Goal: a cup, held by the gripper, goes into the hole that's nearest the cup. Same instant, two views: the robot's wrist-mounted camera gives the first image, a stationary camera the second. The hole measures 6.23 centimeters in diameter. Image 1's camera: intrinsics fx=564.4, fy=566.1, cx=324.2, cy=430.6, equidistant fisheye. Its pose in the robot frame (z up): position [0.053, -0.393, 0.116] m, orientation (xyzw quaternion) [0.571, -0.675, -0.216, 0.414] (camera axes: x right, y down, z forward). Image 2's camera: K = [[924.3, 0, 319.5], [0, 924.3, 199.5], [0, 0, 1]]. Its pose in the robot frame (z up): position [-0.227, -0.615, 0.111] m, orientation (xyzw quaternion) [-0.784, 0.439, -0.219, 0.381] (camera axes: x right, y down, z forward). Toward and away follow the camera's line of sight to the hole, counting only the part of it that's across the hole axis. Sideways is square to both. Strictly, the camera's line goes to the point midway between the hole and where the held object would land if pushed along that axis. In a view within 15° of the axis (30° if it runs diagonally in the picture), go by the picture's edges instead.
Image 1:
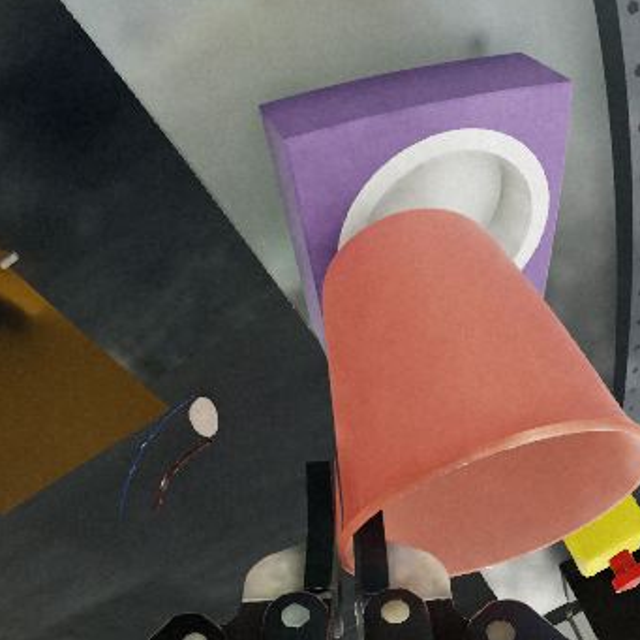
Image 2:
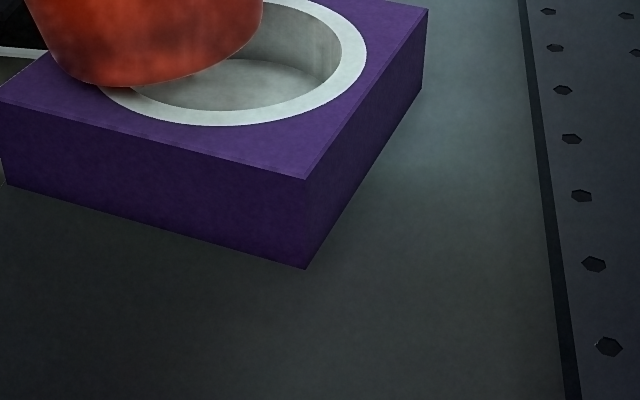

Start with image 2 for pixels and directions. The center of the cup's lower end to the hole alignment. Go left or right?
Right

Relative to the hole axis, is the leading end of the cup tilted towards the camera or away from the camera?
Towards

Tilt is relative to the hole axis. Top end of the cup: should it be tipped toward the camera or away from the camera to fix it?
toward
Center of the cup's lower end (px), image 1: (410, 277)
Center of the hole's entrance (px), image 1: (450, 237)
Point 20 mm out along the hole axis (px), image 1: (481, 274)
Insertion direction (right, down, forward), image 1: [-0.31, -0.76, 0.56]
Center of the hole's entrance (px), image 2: (228, 50)
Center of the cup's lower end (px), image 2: (160, 35)
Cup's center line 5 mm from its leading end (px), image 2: (156, 18)
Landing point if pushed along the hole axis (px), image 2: (162, 50)
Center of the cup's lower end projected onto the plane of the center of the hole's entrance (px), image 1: (404, 269)

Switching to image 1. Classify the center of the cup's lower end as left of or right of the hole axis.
Left
